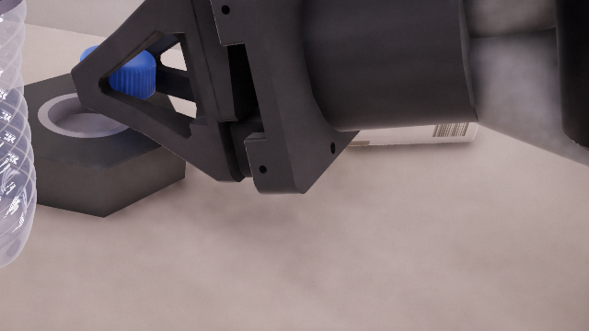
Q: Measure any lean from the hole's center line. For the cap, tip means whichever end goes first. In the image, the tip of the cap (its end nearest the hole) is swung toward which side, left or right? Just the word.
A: left
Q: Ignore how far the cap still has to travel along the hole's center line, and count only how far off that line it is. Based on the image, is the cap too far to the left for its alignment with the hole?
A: No
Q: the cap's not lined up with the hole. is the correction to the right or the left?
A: to the left
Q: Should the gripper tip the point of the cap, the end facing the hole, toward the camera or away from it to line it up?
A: Away from it
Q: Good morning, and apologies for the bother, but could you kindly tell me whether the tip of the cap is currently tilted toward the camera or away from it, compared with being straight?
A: Toward
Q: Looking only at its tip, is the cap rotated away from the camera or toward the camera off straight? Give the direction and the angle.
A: Toward the camera, 3°
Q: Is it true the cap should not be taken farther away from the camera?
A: Yes
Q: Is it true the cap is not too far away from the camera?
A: No
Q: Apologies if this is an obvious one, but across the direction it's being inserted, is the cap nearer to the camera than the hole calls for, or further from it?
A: further
